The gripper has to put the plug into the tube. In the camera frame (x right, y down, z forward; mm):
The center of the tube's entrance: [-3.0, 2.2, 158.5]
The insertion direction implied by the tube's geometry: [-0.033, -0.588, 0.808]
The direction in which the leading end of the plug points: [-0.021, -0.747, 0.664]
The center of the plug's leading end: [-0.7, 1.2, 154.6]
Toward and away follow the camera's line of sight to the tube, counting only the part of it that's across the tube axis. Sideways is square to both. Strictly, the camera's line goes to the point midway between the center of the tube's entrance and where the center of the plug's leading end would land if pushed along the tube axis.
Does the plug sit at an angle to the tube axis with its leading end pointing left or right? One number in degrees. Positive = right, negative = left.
1
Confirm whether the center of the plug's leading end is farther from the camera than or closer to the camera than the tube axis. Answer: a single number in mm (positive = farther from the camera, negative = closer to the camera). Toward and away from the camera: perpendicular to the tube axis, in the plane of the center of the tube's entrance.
-3.1
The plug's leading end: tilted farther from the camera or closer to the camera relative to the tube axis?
closer
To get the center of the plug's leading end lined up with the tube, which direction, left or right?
left
